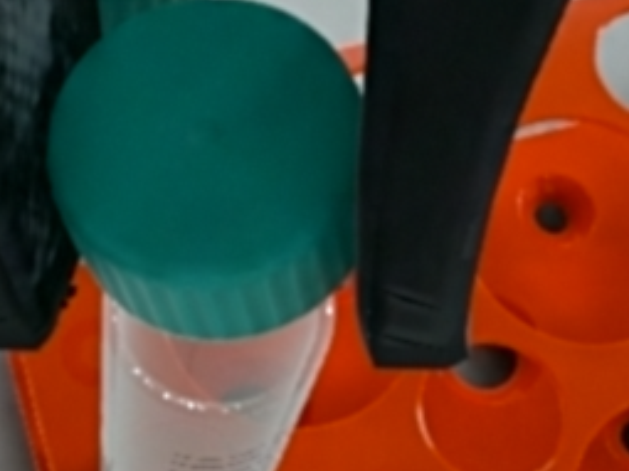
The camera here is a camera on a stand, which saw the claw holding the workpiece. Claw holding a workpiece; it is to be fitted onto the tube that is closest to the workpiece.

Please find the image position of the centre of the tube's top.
[219, 305]
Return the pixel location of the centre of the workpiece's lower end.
[225, 197]
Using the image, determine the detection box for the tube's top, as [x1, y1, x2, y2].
[102, 198, 334, 418]
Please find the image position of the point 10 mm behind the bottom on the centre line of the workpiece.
[205, 135]
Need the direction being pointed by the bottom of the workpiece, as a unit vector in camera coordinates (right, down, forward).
[0.08, 0.41, 0.91]
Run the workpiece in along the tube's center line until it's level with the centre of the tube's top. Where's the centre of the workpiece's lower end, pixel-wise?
[219, 225]
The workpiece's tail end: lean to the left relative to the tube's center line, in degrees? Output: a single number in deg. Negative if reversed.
12.0
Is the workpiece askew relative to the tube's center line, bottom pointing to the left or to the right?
Right
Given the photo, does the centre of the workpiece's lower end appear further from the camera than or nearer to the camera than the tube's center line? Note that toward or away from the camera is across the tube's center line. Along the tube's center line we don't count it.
Further
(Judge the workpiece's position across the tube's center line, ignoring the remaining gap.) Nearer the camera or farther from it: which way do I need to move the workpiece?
Nearer the camera.
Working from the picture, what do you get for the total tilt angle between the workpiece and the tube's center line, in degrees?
12.1°
